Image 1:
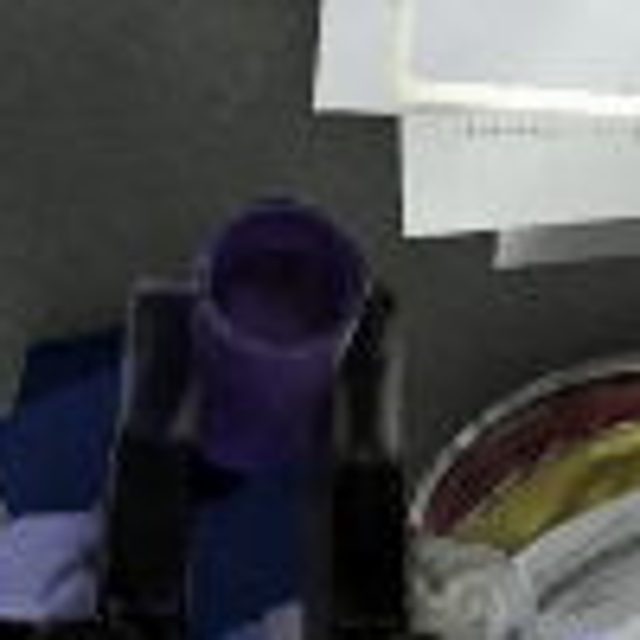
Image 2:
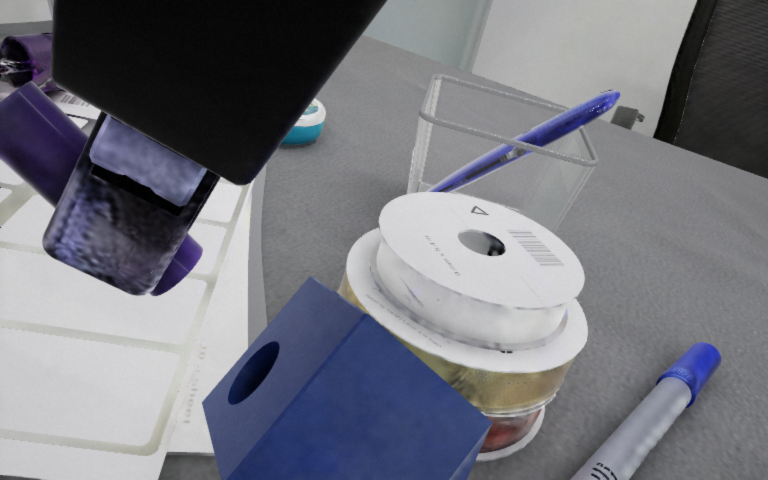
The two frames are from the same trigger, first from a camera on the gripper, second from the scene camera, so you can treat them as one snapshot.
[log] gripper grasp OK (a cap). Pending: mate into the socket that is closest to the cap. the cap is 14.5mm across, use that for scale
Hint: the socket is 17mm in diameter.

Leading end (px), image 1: (248, 411)
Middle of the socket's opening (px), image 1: (197, 445)
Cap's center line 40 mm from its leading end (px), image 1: (277, 296)
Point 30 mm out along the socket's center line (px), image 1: (217, 355)
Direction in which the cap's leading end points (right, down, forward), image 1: [-0.05, 0.40, 0.91]
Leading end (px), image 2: (177, 271)
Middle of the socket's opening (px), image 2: (253, 372)
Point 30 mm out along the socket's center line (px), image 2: (145, 290)
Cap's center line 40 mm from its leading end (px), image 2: (23, 127)
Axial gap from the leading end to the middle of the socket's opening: 27.7 mm
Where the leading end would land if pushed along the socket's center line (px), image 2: (273, 346)
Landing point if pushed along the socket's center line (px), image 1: (225, 487)

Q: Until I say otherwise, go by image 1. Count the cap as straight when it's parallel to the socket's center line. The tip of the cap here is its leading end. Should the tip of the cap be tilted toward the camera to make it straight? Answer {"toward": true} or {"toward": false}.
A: {"toward": true}

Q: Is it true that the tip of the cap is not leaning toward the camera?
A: Yes

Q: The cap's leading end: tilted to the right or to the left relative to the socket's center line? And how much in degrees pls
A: Right, 1°

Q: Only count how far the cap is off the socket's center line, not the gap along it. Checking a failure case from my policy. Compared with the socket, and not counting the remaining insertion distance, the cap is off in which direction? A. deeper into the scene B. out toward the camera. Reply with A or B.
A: B

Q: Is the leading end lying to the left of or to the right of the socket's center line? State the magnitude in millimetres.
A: Right, 5.2 mm

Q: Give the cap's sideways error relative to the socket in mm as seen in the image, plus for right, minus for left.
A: +5.2 mm

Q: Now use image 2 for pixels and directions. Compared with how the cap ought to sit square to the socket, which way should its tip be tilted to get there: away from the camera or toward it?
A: Toward it
